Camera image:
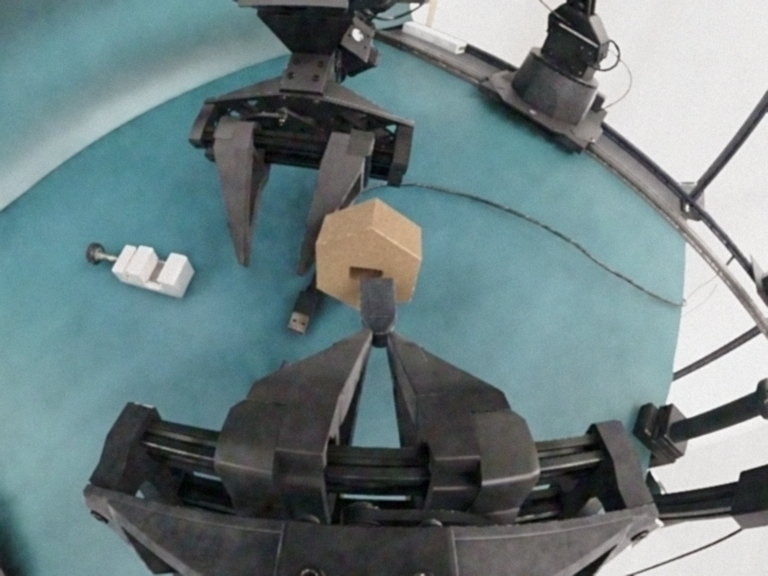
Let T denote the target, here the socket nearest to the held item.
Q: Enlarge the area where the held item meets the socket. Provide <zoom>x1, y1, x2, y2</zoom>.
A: <zoom>310, 230, 440, 360</zoom>
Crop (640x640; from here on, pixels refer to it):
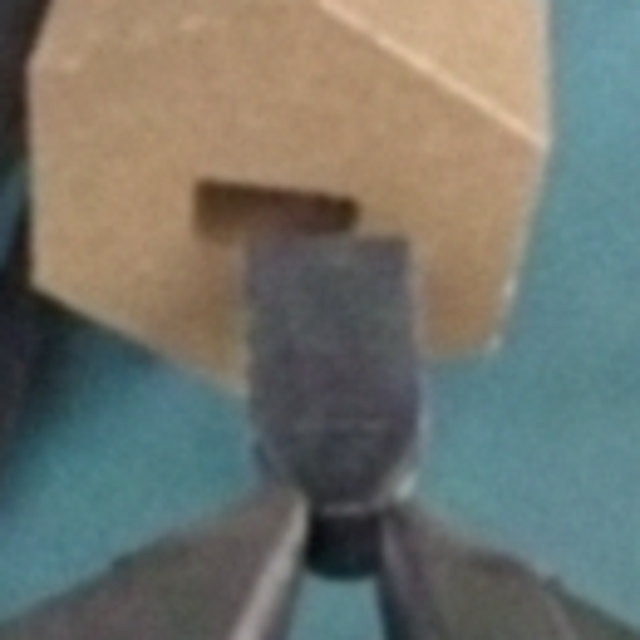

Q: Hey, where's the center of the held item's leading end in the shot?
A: [326, 257]

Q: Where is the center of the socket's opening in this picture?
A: [274, 220]

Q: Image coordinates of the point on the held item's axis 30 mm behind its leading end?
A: [342, 523]

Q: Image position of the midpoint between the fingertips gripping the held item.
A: [342, 528]

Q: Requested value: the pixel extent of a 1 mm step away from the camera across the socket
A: 6.5

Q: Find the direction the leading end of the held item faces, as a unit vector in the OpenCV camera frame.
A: [-0.06, -0.85, 0.53]

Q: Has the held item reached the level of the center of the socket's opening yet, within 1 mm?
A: No

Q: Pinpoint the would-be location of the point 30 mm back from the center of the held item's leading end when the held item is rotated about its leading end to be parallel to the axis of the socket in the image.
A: [300, 486]

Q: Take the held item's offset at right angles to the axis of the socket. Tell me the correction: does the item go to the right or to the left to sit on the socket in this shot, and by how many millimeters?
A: To the left, 5.9 millimeters

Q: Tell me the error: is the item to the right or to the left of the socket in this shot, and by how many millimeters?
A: To the right, 5.9 millimeters

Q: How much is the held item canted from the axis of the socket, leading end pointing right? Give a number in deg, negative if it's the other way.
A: -8.6

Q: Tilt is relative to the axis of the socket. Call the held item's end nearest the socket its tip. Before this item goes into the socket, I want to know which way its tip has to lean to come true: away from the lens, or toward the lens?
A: Away from the lens

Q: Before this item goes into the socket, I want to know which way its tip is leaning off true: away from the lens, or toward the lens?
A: Toward the lens

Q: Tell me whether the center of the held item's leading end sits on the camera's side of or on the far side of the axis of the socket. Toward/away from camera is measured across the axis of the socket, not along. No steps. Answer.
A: Camera's side

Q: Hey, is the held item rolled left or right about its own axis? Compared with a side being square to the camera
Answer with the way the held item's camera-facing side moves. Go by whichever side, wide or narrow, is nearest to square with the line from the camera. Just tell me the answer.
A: Right

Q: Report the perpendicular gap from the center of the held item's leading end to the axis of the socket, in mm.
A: 8.4 mm
